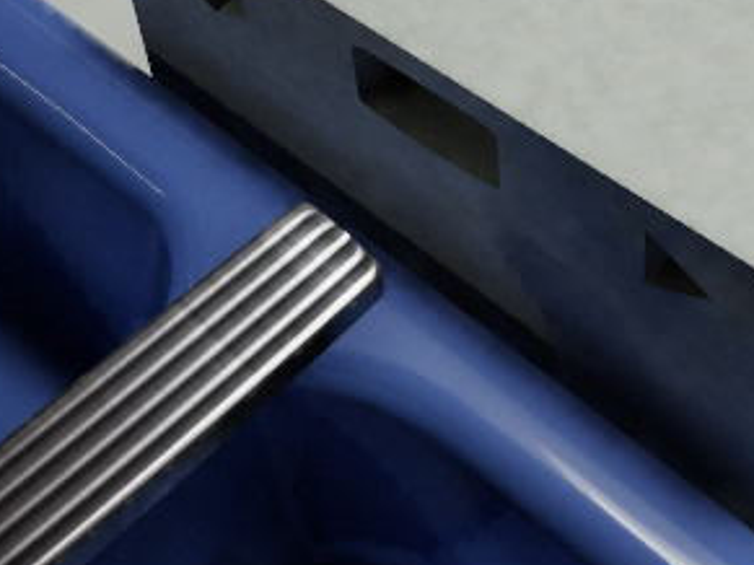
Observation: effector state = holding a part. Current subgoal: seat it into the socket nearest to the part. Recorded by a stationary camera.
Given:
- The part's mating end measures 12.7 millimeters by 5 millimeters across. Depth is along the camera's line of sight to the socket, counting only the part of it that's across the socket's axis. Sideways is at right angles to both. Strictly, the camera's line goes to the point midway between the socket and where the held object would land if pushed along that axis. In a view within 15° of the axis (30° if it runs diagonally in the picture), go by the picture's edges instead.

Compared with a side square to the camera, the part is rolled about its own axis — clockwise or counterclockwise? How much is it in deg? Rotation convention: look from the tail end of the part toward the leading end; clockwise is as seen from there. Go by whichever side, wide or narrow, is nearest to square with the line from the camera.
Counterclockwise, 27 deg
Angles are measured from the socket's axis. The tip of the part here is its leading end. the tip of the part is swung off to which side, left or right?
right
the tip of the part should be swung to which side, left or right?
left
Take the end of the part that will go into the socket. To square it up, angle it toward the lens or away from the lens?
Away from the lens
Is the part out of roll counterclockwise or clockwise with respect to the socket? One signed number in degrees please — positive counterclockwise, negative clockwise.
-1
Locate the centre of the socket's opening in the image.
(425, 117)
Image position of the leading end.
(347, 243)
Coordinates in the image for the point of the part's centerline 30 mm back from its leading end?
(98, 452)
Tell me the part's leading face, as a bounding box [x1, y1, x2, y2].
[305, 196, 390, 289]
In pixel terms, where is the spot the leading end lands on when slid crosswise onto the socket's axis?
(323, 220)
